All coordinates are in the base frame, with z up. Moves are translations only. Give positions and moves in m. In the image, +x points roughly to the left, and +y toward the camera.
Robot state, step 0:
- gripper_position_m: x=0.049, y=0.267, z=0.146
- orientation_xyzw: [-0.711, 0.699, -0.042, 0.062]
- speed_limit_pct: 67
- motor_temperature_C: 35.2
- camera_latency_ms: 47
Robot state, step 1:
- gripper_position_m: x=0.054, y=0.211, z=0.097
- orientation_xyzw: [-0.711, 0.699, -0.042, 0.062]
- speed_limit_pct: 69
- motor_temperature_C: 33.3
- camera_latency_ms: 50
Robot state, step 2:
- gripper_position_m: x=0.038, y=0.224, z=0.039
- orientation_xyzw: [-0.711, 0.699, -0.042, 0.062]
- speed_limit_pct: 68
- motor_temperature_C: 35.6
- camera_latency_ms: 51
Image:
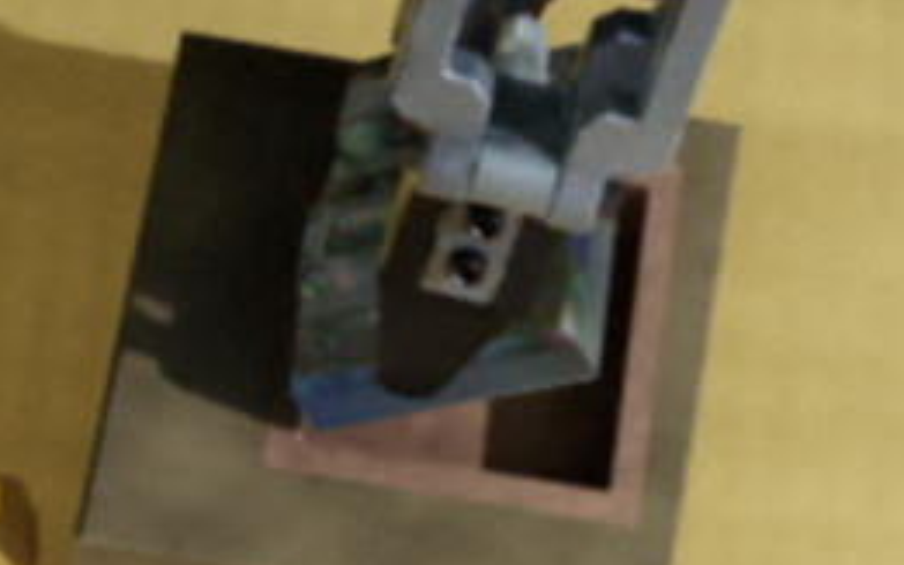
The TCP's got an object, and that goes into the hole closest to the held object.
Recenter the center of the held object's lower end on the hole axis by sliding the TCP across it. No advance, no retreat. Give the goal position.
x=0.038, y=0.224, z=0.039

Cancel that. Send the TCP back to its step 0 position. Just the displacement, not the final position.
x=0.011, y=0.043, z=0.107

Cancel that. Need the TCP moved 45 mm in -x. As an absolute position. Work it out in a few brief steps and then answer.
Now at x=0.038, y=0.224, z=0.039
Move by x=-0.045, y=0.000, z=0.000
x: 0.038 - 0.045 = -0.007
y: 0.224 + 0.000 = 0.224
z: 0.039 + 0.000 = 0.039
Answer: x=-0.007, y=0.224, z=0.039
